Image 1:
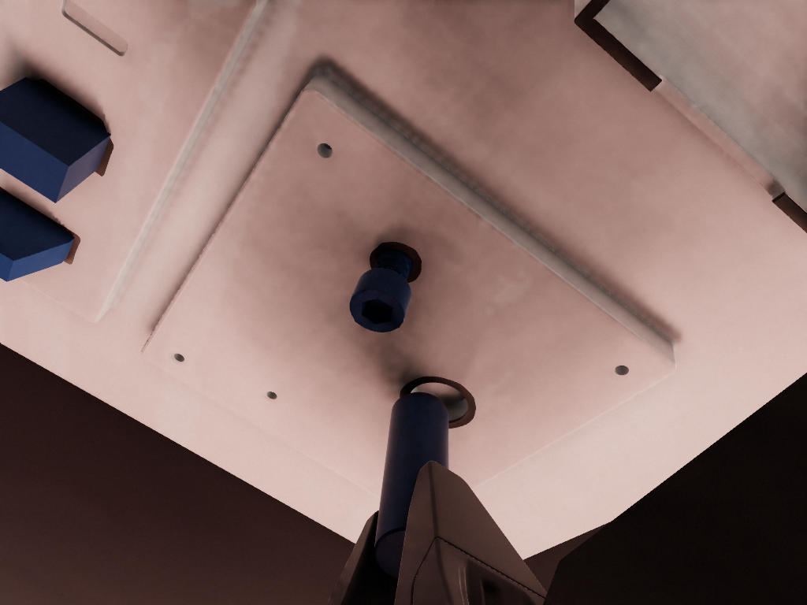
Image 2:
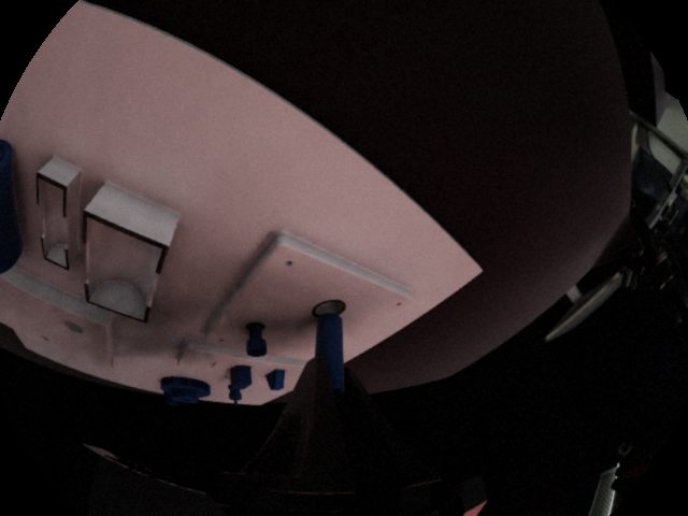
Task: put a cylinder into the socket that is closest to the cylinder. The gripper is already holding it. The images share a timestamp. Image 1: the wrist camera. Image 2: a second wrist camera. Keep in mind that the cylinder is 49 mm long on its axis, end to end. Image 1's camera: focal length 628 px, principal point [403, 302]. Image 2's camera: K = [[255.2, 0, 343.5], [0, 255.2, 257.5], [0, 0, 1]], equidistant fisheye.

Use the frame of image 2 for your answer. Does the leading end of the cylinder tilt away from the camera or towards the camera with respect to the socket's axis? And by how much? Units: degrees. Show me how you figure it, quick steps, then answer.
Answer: If it were straight, the cylinder would be seen about 62° from end-on
It's seen about 52° from end-on
Its back end leans 62 - 52 = 10° towards the camera, so its leading end points away from the camera
Answer: 10° away
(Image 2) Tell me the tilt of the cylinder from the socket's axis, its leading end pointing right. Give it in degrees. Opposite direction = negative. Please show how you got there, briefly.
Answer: Leading end at [329, 320]
30 mm back along its center line: [329, 362]
If it were straight, that would be at [340, 364]
The difference has a component of 10.2 px left
At about 1.78 px/mm, that's 10.2 / 1.78 = 5.7 mm
Its back end leans asin(5.7 / 30) = 11° that way, so its leading end points right
Answer: 11
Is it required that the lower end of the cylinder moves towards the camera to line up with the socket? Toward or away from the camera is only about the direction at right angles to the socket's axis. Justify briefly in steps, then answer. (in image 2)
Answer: Image 2: leading end at [329, 320], socket at [328, 309]
Image 1: leading end at [419, 414], socket at [438, 403]
Let g be the gap along the axis, d the offset away from image 2's camera, and s the offset to the right in image 2
s ≈ -1.2 mm
In image 2 it looks 6.8 mm out along the axis: 0.86 g + 0.51 d = 6.8
In image 1 it looks -4.4 mm across the axis (right is positive): -0.95 d + 0.3 s = -4.4
Solving: g = 5.4 mm, d = 4.3 mm
Answer: Yes
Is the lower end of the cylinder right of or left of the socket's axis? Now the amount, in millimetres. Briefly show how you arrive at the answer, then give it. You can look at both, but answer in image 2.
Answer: Leading end at [329, 320], socket at [328, 309]
Gap along the axis ≈ 5.4 mm
Pushed straight in, it lands at [327, 313]
Its miss has a component of 1.8 px left
Scale that way ≈ 1.59 px/mm
Offset = 1.8 / 1.59 = 1.1 mm
Answer: 1.1 mm left
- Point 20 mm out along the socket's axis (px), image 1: [425, 460]
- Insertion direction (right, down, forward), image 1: [0.21, -0.63, 0.75]
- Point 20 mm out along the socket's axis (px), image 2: [335, 338]
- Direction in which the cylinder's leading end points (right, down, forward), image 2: [-0.03, -0.62, 0.79]
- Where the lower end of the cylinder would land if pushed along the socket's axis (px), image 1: [423, 400]
